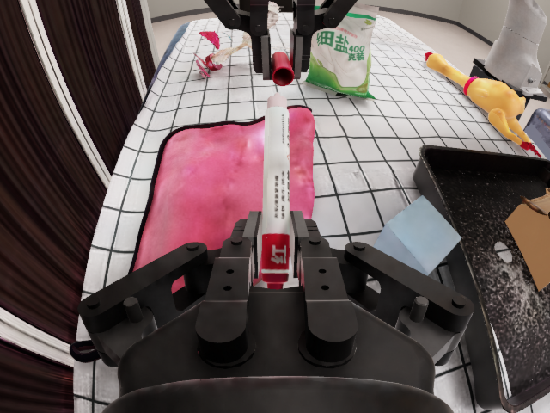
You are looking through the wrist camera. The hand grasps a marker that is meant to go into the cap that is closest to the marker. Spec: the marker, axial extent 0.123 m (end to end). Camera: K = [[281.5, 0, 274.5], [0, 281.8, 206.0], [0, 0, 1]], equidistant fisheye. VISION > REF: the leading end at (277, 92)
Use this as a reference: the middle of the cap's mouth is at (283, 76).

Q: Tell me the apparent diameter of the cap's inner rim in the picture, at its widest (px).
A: 19
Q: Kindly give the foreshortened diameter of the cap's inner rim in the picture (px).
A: 16
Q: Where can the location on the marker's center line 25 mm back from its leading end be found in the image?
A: (276, 125)
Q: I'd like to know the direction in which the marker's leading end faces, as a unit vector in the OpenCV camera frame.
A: [0.01, -0.98, 0.22]
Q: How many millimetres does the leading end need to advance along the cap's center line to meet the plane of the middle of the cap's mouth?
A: 25.1 mm
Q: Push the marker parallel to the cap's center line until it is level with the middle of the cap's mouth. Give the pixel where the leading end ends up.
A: (274, 76)
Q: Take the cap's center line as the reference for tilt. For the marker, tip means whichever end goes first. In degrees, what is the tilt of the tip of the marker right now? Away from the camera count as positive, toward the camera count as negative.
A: -24.3°
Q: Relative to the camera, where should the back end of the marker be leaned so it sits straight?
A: Toward the camera
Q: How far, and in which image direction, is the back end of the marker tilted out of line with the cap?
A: 7.7° to the left
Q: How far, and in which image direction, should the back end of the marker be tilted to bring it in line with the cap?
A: 7.7° to the right
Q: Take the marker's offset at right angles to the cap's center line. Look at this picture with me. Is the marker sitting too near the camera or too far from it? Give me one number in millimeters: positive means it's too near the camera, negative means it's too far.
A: +1.3 mm
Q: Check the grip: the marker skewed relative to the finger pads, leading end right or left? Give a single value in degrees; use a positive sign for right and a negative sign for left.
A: 0.6
